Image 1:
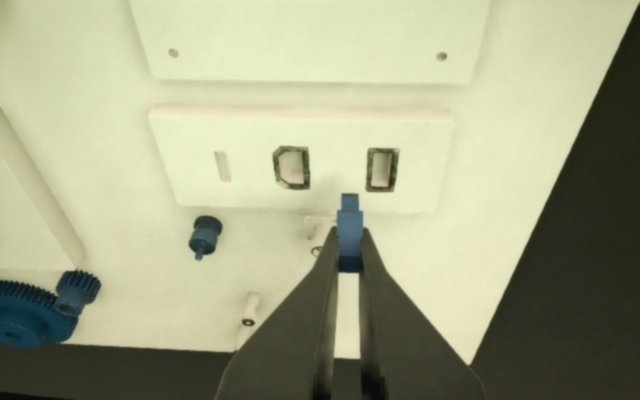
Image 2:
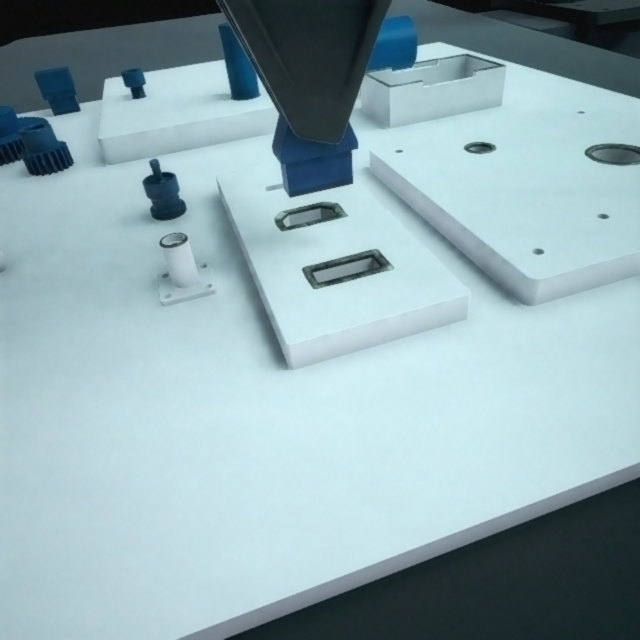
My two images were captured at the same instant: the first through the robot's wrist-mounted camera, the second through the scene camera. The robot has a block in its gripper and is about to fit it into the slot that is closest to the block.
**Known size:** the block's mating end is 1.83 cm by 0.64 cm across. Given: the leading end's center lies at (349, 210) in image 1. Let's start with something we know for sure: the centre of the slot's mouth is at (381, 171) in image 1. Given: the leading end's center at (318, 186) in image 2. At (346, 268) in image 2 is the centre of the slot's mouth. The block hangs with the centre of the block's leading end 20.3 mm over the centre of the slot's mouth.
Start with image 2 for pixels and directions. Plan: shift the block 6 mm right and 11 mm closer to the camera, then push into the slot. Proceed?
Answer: Yes. It's already straight, so go ahead.
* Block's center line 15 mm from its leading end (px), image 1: (349, 240)
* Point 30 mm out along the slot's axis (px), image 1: (383, 226)
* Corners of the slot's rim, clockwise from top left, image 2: (310, 269), (372, 253), (383, 266), (318, 283)
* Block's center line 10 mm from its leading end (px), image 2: (315, 150)
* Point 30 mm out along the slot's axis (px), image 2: (339, 165)
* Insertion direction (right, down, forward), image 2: [0.09, 0.78, 0.62]
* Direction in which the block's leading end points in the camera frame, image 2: [0.08, 0.77, 0.63]
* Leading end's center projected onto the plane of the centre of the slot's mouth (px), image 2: (324, 249)
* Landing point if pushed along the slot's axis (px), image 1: (350, 174)
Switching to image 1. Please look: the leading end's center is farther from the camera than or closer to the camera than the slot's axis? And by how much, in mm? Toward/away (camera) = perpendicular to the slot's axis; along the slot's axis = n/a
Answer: 2 mm farther
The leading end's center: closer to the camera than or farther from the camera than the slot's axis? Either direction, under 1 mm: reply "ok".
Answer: Farther
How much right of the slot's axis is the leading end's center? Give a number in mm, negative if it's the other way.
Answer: -13
